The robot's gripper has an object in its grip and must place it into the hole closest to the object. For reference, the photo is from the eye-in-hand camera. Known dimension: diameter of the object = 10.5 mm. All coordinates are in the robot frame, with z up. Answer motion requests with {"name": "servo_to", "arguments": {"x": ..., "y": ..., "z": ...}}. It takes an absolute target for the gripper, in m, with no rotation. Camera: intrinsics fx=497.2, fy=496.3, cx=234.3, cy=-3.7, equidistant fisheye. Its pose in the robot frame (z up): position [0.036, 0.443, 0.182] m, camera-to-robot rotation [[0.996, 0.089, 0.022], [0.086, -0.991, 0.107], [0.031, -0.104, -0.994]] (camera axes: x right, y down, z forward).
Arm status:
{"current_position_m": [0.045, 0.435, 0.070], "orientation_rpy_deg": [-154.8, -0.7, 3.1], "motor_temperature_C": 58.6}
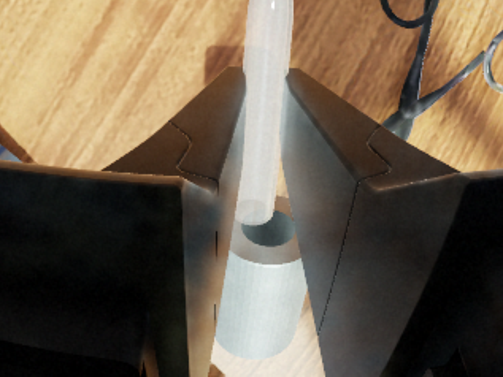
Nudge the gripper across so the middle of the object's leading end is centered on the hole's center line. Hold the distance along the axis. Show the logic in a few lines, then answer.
Now at [0.045, 0.435, 0.070]
Move by [0.004, -0.001, 0.003]
x: 0.045 + 0.004 = 0.049
y: 0.435 - 0.001 = 0.434
z: 0.070 + 0.003 = 0.073
Answer: {"name": "servo_to", "arguments": {"x": 0.049, "y": 0.434, "z": 0.073}}
